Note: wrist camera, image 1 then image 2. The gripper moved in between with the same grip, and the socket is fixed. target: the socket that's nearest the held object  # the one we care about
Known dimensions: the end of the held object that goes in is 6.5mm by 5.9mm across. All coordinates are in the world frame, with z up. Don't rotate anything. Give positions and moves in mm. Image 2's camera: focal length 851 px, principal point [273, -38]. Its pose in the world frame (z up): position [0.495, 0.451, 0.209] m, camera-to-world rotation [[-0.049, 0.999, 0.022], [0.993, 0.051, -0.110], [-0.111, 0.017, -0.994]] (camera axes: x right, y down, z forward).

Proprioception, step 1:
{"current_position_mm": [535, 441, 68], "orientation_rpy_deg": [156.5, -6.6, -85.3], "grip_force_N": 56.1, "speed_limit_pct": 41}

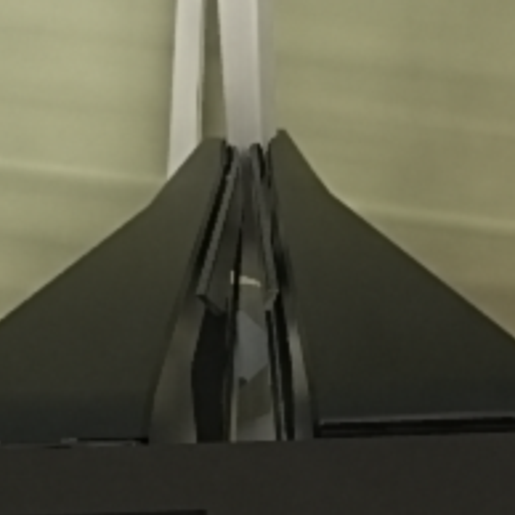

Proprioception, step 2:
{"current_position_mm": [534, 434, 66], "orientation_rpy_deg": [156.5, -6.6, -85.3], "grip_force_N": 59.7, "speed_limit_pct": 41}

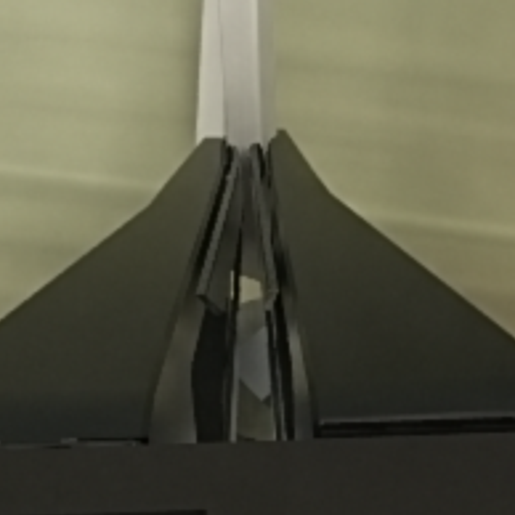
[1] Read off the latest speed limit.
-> 41%
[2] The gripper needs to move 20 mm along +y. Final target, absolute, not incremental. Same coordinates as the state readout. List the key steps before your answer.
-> Now at [534, 434, 66]
Move by [0, 20, 0]
x: 534 + 0 = 534
y: 434 + 20 = 454
z: 66 + 0 = 66
=> [534, 454, 66]
